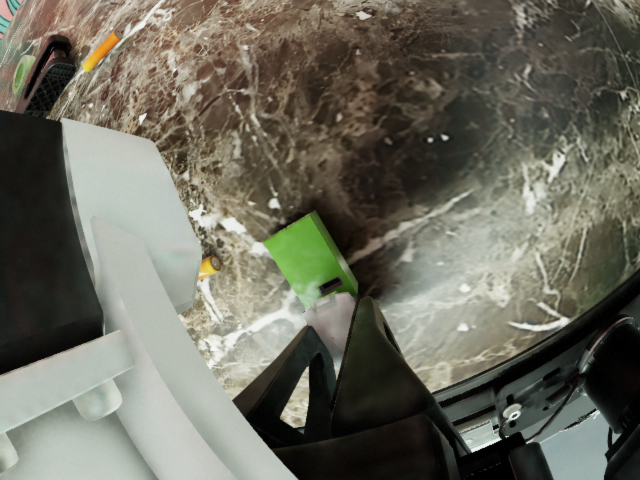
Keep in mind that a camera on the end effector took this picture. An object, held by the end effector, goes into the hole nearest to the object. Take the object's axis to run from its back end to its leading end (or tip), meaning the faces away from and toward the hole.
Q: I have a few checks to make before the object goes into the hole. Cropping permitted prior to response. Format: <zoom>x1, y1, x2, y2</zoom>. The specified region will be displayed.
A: <zoom>260, 230, 360, 330</zoom>
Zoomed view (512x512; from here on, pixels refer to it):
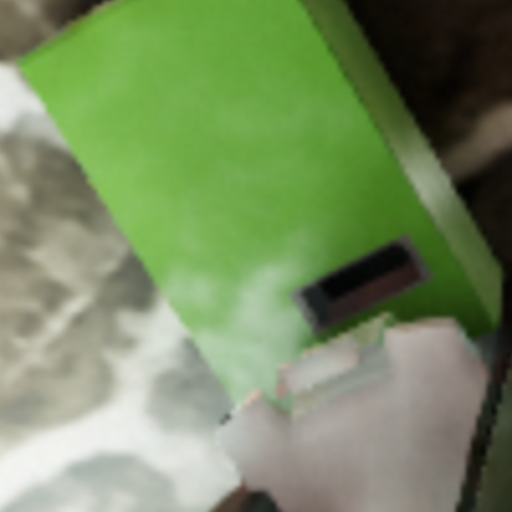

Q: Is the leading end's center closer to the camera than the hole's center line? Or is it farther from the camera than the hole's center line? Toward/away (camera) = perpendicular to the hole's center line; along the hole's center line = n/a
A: farther

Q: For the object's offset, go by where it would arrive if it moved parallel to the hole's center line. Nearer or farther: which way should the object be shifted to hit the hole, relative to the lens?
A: Nearer

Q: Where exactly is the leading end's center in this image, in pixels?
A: (345, 339)

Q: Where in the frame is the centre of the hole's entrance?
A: (360, 285)

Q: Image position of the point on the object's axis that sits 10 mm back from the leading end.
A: (330, 387)

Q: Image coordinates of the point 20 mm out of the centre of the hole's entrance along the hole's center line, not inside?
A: (330, 380)

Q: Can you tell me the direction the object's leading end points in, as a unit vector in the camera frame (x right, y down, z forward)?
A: [0.16, -0.23, 0.96]

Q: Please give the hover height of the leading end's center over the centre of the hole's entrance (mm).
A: 6 mm

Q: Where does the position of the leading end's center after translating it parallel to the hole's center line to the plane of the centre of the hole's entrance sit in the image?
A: (353, 312)

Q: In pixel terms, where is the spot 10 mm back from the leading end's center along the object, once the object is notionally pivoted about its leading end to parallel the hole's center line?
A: (330, 388)

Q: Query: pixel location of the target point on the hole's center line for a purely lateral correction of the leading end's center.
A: (352, 310)
